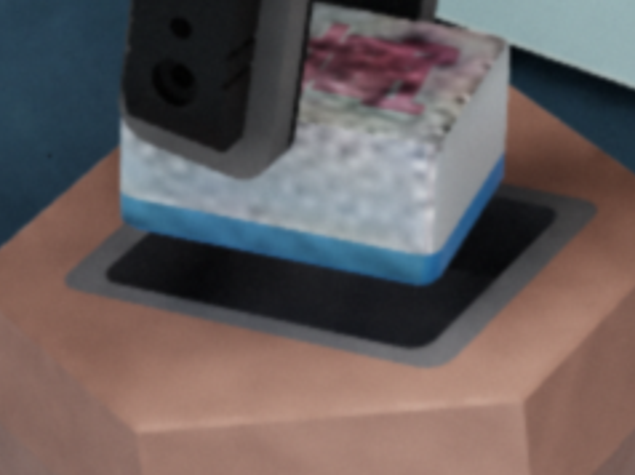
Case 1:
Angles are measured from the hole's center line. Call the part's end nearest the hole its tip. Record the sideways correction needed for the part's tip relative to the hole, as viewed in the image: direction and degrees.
Right, 7°
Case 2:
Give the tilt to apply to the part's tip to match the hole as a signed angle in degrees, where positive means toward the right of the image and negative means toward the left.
+7°
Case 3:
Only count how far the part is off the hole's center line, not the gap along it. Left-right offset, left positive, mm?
2 mm
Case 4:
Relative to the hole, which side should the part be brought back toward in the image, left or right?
Right
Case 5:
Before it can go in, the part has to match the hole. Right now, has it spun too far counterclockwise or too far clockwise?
counterclockwise
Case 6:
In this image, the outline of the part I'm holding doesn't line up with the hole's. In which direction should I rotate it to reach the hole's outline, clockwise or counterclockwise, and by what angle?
Clockwise, 12°.
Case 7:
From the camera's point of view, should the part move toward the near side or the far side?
Toward the near side.
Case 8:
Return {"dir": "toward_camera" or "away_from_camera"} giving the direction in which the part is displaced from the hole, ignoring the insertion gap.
{"dir": "away_from_camera"}
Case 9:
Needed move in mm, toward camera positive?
4 mm
